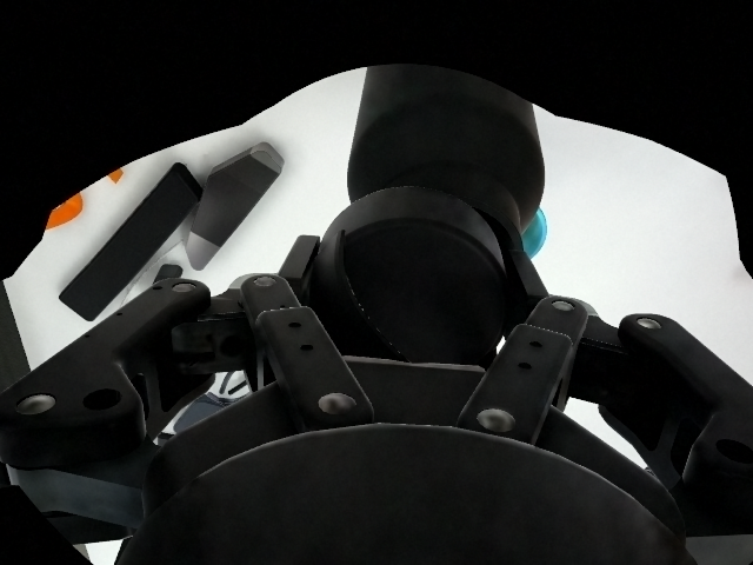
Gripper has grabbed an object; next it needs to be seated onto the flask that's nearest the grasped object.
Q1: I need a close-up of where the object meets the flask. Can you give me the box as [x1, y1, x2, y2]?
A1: [200, 70, 620, 490]
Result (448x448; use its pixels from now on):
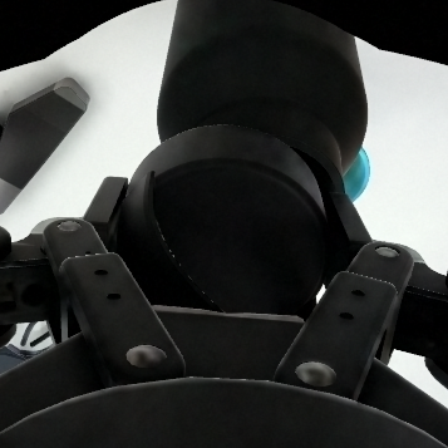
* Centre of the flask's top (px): [260, 201]
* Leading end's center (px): [222, 215]
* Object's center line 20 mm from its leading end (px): [221, 252]
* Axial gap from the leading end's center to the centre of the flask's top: 7.9 mm
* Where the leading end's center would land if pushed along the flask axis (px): [223, 197]
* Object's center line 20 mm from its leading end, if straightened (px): [219, 265]
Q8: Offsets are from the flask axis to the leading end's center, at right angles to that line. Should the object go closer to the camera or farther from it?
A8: Farther
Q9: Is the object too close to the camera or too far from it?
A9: Too close
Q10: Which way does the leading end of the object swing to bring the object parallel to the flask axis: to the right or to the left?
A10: Right
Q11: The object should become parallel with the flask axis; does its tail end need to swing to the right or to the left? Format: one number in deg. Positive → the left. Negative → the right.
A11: +2
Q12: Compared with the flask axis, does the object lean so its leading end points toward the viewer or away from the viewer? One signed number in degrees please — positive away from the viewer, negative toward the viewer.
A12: +13
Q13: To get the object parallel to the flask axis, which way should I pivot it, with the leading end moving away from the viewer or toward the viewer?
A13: Toward
